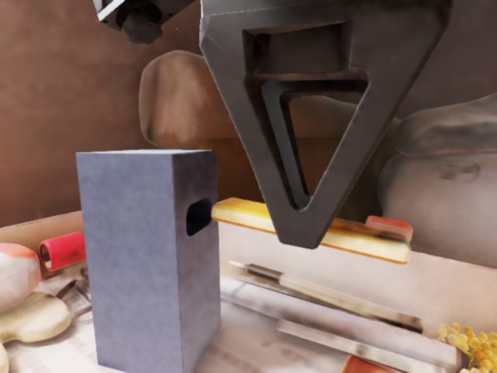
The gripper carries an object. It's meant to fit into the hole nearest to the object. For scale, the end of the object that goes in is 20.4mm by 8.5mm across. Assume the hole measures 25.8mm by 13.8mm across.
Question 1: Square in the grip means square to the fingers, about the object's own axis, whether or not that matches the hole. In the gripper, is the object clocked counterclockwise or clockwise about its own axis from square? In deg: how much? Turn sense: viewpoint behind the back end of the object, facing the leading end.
clockwise, 1.5 deg
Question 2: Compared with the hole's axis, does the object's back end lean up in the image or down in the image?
down
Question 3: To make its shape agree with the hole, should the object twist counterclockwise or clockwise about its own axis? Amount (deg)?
counterclockwise, 1.7 deg
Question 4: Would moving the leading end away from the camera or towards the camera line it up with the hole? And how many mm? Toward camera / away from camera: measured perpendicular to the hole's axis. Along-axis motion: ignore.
towards, 2 mm
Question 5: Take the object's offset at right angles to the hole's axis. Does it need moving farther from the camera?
No.
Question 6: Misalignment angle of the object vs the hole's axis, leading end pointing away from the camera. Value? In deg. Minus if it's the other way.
+2.5
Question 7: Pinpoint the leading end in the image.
x=219, y=207
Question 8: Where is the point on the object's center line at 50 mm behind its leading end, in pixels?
x=331, y=231
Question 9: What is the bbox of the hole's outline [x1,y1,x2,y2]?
[186, 197, 212, 235]
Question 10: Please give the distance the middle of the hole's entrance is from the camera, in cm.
13.1 cm
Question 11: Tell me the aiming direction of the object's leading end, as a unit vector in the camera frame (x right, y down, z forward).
[-0.93, -0.16, 0.34]
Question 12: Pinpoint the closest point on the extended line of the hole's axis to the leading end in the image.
x=216, y=216
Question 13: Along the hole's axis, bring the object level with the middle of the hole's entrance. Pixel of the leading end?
x=203, y=206
